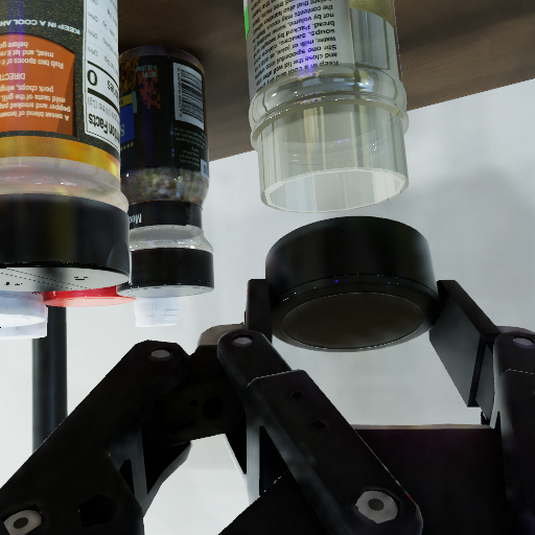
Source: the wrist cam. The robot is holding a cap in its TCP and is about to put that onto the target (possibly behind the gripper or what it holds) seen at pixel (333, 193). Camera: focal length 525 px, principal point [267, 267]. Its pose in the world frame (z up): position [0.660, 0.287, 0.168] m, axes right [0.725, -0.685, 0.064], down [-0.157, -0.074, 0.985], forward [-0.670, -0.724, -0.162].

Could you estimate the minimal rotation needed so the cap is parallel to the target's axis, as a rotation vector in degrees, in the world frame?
[17, -11, 0]
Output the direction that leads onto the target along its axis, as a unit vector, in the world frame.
[0.00, 0.00, -1.00]
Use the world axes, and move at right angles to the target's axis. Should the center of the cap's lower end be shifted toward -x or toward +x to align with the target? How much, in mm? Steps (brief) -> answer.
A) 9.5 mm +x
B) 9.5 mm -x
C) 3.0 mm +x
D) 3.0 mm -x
Move to the right ≈ -2.2 mm, along [0.82, -0.57, 0.00]
Move away from the viewer ≈ 2.1 mm, along [-0.57, -0.82, 0.00]
x: -2.2 × 0.82 + 2.1 × -0.57 = -3.0 mm
=> D
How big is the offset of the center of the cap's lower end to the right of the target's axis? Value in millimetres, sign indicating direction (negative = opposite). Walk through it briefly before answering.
Leading end at [346, 262], target at [333, 193]
Gap along the axis ≈ 24.7 mm
Pushed straight on, it lands at [340, 191]
Its miss has a component of 6.5 px to the right
Scale that way ≈ 2.94 px/mm
Offset = 6.5 / 2.94 = 2.2 mm
=> +2.2
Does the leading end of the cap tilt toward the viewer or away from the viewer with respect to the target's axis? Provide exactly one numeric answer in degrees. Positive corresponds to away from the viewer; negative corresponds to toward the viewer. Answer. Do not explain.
+21
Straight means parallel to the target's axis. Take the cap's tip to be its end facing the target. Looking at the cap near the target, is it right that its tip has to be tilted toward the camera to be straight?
Yes
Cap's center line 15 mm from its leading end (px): [350, 302]
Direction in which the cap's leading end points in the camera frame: [0.00, -0.87, 0.49]
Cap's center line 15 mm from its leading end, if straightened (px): [350, 307]
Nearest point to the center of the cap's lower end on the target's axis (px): [339, 263]
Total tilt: 21 deg
